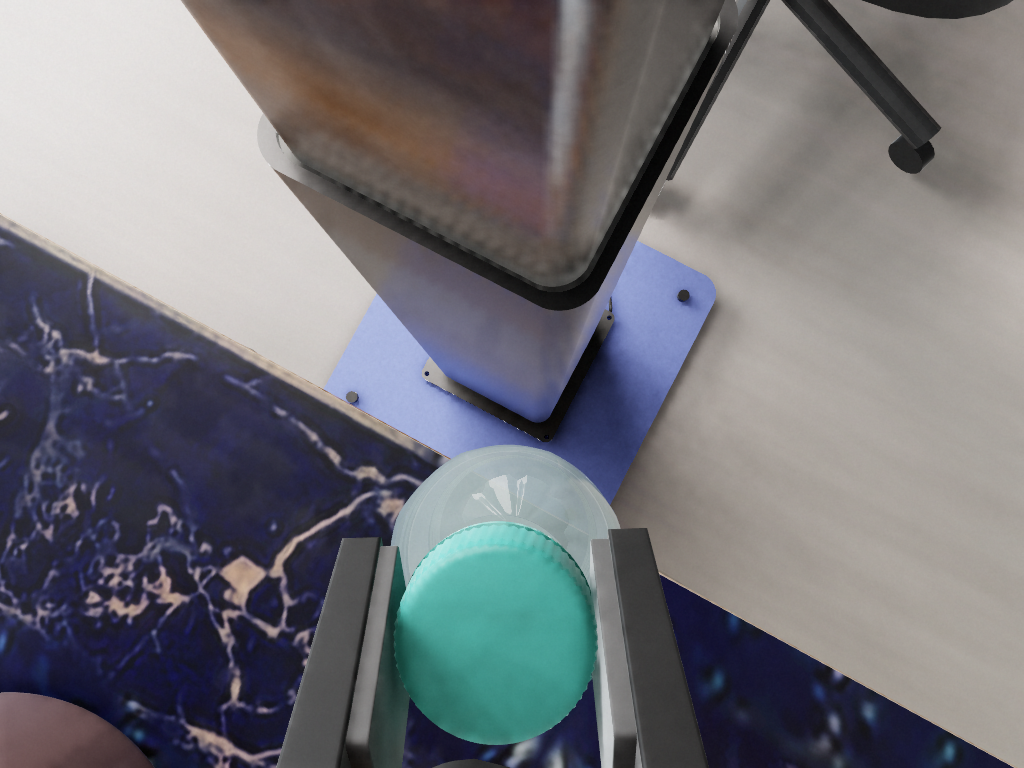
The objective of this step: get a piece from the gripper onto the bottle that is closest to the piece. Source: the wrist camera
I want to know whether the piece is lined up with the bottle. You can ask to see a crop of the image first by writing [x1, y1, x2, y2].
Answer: [340, 388, 720, 768]
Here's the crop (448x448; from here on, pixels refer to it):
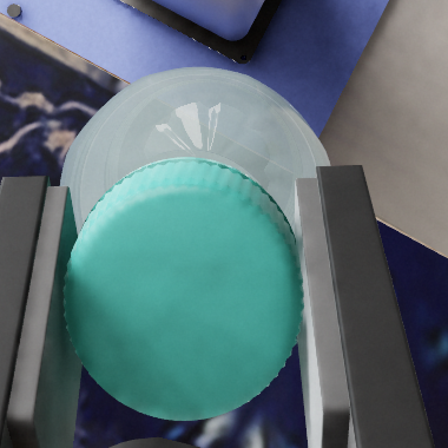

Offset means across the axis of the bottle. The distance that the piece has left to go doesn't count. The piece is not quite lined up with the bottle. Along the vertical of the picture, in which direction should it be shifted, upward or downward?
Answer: Upward

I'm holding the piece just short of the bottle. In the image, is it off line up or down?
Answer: down

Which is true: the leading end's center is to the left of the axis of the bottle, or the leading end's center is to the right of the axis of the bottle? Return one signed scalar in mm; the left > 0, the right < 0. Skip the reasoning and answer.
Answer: -0.6

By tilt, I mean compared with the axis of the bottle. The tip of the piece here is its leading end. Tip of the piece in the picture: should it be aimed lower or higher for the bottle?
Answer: lower

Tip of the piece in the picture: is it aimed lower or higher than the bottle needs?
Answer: higher

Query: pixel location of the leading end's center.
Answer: (187, 268)

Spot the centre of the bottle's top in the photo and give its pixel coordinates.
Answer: (187, 246)

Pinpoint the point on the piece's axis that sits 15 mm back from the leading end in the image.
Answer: (183, 299)

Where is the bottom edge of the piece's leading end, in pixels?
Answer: (187, 380)

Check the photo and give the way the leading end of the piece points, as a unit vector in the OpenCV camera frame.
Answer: [0.02, 0.02, 1.00]

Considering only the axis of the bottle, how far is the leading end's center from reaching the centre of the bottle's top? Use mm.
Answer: Can't tell exactly from nearly end-on: roughly 12 to 29 mm. A side view would help.

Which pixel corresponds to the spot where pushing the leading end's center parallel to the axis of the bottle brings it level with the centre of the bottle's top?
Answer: (191, 250)
